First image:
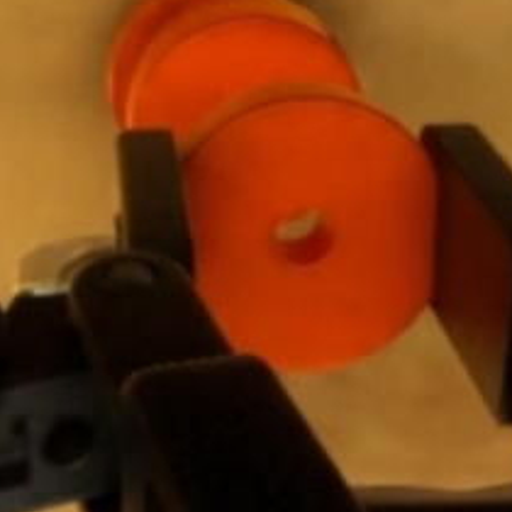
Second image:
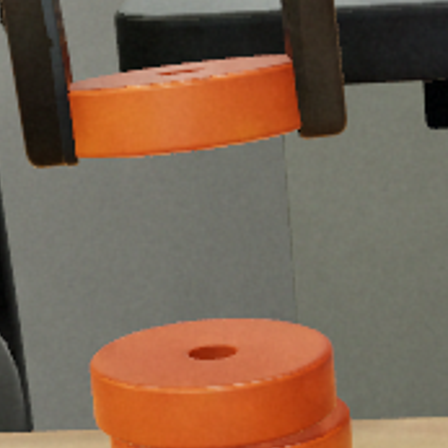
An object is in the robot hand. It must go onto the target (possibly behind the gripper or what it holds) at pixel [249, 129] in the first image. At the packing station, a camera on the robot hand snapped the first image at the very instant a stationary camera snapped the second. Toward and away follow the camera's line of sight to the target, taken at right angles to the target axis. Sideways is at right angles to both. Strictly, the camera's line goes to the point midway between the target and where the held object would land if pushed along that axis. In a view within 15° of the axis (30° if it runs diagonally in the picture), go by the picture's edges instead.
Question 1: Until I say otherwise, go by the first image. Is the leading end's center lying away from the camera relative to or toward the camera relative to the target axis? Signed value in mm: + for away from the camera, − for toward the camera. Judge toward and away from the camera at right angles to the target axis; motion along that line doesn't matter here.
-0.5

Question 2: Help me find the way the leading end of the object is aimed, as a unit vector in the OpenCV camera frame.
[0.00, -0.24, 0.97]

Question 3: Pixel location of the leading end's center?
(292, 214)

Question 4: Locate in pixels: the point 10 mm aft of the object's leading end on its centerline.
(305, 238)

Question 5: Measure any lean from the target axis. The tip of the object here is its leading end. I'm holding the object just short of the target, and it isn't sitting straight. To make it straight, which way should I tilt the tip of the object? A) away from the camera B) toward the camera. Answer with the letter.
B

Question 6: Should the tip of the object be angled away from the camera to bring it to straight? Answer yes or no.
no

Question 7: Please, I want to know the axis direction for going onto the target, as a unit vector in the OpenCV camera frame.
[-0.06, -0.35, 0.93]

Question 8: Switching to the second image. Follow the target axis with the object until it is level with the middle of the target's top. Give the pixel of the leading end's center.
(208, 350)

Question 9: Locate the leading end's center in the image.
(190, 141)

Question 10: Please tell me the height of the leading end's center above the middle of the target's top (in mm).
32.2 mm

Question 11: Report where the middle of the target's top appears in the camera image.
(211, 351)

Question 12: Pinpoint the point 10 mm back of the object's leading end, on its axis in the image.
(180, 72)

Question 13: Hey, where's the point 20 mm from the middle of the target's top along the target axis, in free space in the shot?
(200, 222)

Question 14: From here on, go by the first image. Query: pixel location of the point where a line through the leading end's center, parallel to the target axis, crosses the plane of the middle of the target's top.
(247, 127)

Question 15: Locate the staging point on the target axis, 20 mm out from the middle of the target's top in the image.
(276, 180)

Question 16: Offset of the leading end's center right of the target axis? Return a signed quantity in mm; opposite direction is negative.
-0.2
